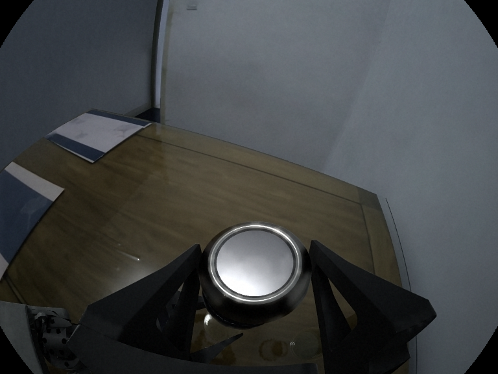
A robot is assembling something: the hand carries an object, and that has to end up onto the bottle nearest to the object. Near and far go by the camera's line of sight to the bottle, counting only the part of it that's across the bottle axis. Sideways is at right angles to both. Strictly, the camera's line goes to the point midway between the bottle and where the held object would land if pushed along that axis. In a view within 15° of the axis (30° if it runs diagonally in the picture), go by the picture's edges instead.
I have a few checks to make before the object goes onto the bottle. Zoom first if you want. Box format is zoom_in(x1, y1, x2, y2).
zoom_in(180, 174, 380, 374)
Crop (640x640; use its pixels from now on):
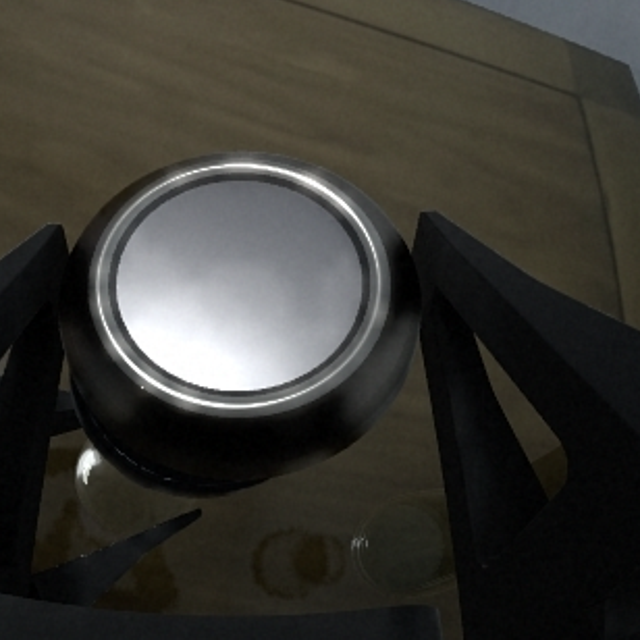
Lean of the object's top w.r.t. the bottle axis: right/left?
left
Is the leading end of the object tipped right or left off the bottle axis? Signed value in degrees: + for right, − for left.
+13.0
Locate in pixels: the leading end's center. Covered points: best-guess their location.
x=239, y=308
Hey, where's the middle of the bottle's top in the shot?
x=205, y=363
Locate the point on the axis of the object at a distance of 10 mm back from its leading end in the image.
x=239, y=281
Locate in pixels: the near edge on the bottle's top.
x=137, y=475
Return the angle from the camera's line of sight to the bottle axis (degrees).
21.6°
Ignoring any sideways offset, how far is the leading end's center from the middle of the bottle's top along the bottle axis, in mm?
31.3 mm
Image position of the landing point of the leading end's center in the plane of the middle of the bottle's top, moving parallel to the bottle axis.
x=207, y=363
